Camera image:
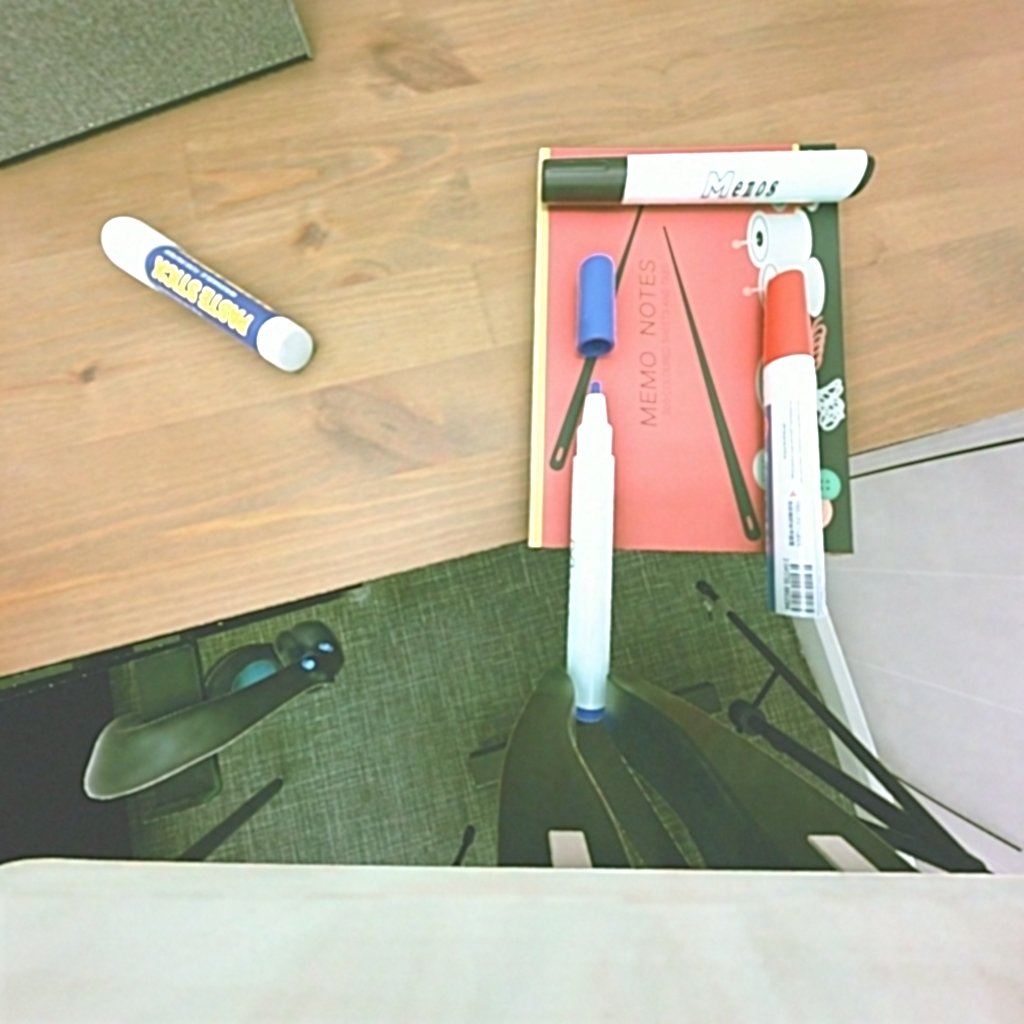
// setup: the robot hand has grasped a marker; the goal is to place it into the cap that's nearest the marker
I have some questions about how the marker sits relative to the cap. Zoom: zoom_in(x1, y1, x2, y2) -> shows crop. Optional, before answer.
zoom_in(530, 320, 690, 480)
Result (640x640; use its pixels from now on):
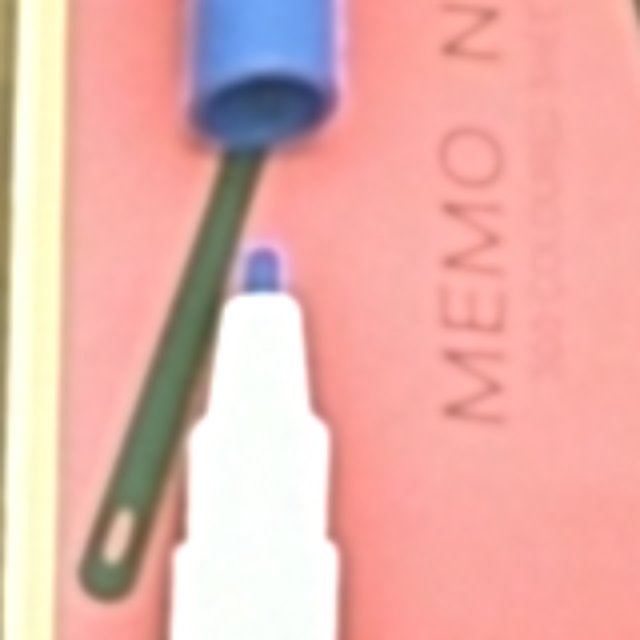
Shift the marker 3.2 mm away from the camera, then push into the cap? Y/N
No. Tilt the marker's rear end 4.5° toward the camera, pivoting on its leading end. Then make that move, and guide it straight in.
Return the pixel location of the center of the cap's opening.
x=262, y=110
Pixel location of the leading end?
x=262, y=248
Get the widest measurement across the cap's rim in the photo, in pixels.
127 px
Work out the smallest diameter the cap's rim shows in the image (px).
68 px
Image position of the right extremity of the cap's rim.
x=327, y=104
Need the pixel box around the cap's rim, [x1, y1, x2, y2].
[199, 74, 326, 144]
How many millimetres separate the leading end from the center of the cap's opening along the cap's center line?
15.7 mm
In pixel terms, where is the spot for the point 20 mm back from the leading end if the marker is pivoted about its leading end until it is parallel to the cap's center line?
x=261, y=451
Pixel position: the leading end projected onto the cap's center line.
x=261, y=263
